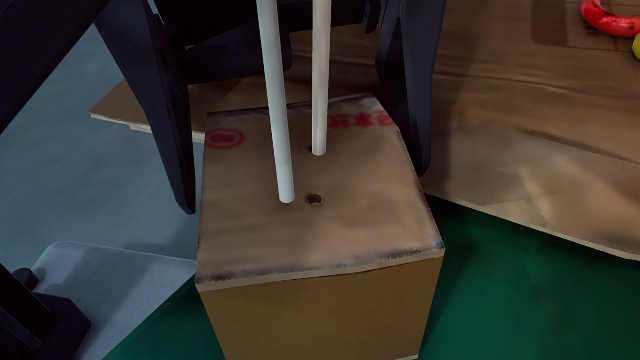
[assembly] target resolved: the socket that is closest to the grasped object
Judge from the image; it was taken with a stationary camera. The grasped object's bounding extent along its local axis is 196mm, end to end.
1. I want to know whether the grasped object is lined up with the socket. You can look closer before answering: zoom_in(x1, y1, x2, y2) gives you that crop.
zoom_in(220, 100, 350, 230)
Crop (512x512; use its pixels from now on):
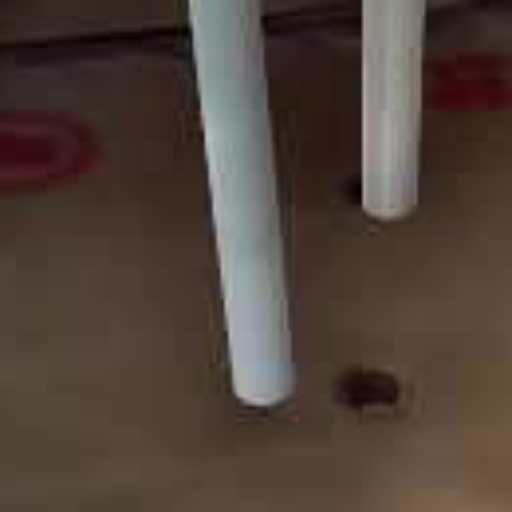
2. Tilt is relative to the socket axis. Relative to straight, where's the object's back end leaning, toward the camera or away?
It's leaning away from the camera.
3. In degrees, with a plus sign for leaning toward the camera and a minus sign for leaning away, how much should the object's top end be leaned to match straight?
+8.7°
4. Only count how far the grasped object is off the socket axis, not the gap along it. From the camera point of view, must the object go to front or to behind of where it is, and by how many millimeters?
To behind, 1.2 mm
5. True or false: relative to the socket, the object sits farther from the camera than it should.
False
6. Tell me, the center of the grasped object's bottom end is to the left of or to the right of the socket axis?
left
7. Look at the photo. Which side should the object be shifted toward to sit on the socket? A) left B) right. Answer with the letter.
B
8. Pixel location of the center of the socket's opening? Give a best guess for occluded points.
(372, 391)
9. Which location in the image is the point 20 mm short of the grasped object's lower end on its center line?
(242, 179)
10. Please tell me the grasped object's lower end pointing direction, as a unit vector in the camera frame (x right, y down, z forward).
[0.04, 0.79, 0.62]
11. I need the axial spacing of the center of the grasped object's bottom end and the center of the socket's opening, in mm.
3.1 mm
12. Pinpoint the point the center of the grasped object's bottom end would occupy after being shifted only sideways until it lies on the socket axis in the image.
(370, 366)
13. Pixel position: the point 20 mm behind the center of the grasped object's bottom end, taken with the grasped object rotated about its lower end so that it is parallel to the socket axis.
(234, 207)
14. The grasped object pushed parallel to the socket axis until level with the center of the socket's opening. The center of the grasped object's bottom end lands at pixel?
(268, 417)
